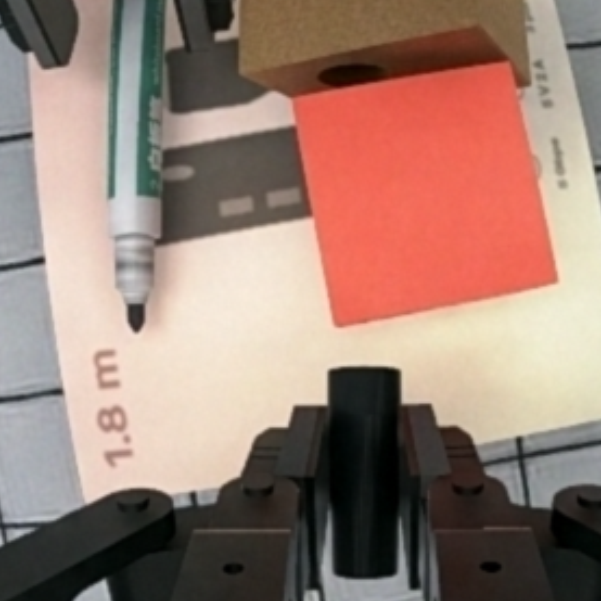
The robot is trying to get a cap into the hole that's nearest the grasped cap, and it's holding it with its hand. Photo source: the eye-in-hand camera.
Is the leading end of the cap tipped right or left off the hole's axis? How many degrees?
Right, 2 deg
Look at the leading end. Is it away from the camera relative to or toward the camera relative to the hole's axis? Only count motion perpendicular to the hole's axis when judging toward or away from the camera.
Toward
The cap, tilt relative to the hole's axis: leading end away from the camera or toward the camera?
Away
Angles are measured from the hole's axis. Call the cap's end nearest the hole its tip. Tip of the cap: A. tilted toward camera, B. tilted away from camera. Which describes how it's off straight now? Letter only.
B
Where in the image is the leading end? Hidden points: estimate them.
(364, 370)
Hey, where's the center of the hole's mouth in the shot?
(353, 76)
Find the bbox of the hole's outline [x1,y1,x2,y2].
[317, 63, 390, 87]
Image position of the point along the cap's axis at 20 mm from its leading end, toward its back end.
(364, 464)
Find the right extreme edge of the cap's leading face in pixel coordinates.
(401, 370)
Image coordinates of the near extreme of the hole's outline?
(353, 63)
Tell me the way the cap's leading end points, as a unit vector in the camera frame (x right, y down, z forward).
[-0.01, -0.98, 0.21]
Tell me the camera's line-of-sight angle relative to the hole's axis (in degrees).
71 deg
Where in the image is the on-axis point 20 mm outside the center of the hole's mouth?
(356, 158)
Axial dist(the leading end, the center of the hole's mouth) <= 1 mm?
No
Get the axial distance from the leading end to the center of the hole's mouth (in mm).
67.9 mm
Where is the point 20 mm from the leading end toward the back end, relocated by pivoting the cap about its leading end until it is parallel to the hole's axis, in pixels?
(367, 463)
